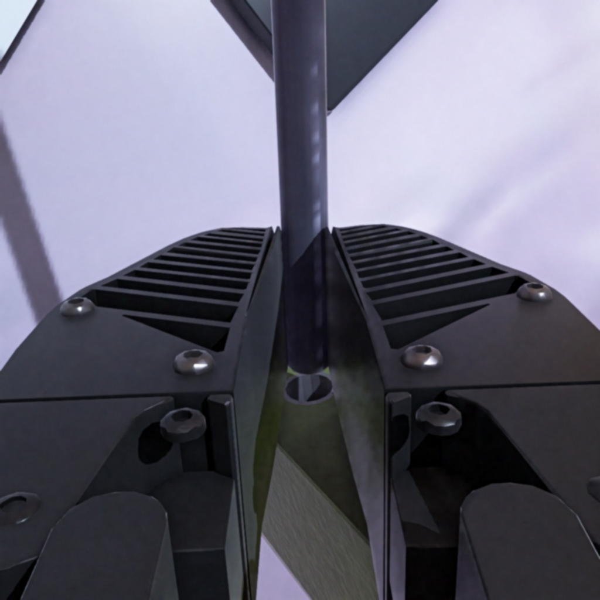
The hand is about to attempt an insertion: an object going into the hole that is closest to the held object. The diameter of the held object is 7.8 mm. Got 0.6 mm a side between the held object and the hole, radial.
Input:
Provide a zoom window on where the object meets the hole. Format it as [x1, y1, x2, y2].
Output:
[170, 150, 490, 470]
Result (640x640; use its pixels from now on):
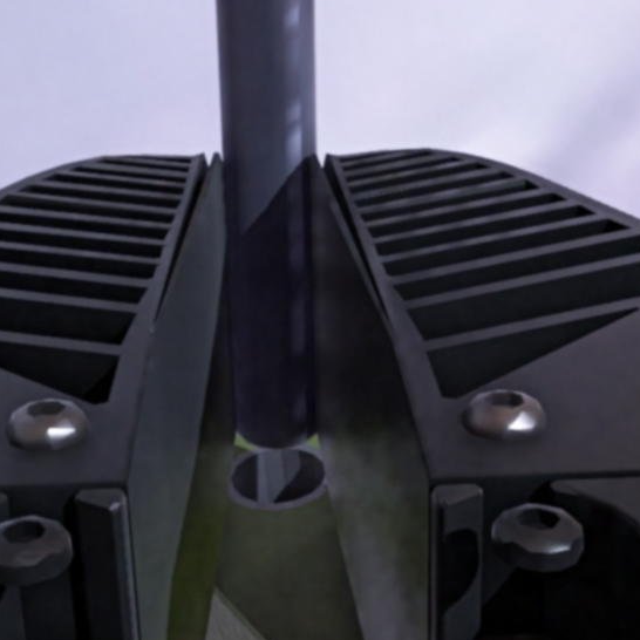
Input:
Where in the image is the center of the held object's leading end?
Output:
(277, 432)
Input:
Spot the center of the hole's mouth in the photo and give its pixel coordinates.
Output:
(278, 475)
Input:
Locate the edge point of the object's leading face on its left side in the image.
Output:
(234, 434)
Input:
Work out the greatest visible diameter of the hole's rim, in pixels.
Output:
94 px
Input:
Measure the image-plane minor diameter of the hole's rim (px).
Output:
54 px
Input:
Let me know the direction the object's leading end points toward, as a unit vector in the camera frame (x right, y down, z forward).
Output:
[0.03, 0.91, 0.41]
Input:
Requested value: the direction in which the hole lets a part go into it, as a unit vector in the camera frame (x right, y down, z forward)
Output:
[0.11, 0.88, 0.46]
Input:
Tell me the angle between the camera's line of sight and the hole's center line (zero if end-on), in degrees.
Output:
55°
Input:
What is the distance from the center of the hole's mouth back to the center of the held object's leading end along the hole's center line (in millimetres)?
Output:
8 mm
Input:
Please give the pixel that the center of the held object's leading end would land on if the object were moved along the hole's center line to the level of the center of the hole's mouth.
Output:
(286, 501)
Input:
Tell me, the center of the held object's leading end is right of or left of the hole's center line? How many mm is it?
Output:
0 mm
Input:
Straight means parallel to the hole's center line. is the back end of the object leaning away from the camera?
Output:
yes
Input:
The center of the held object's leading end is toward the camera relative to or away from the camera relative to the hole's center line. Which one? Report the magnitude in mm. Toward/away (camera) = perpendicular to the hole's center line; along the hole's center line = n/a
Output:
toward, 4 mm
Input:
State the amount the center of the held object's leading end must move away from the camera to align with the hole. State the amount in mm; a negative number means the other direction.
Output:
4
